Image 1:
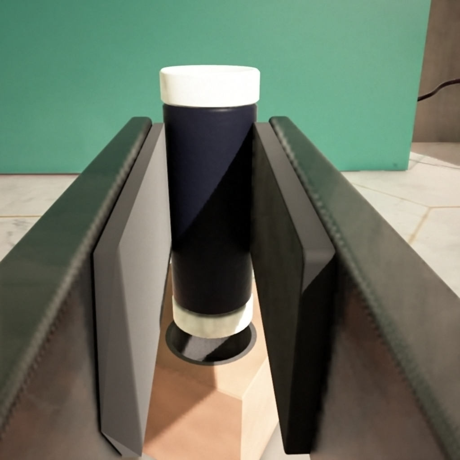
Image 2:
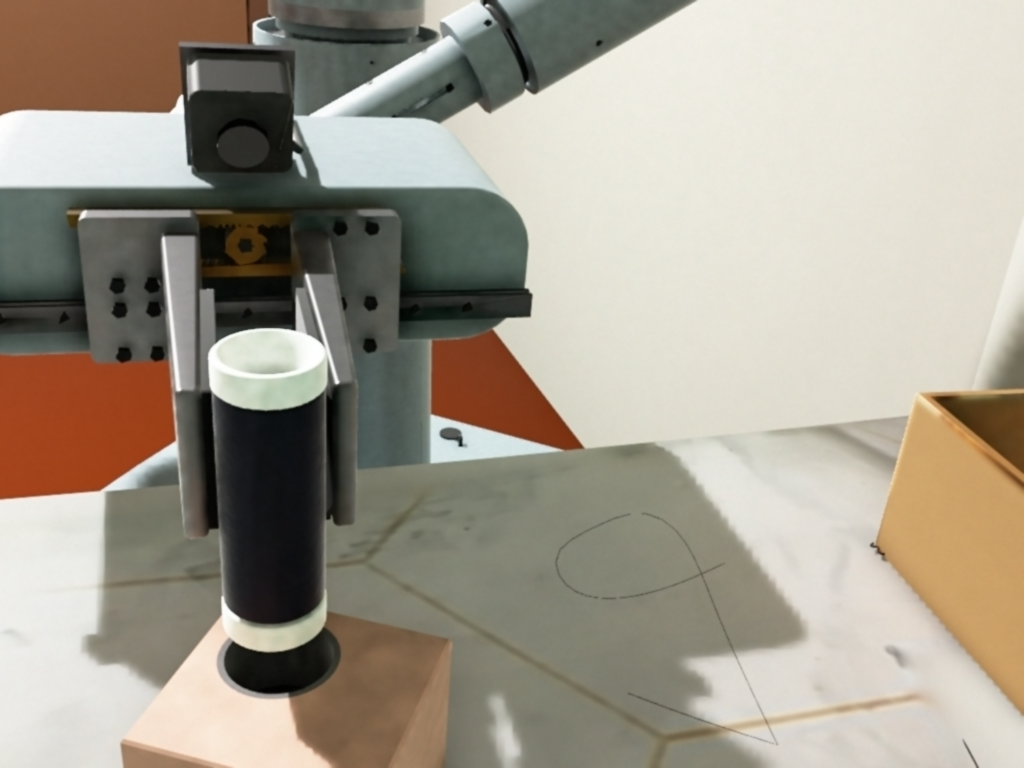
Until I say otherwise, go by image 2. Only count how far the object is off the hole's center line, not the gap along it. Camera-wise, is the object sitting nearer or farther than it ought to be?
farther
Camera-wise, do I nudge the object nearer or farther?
nearer
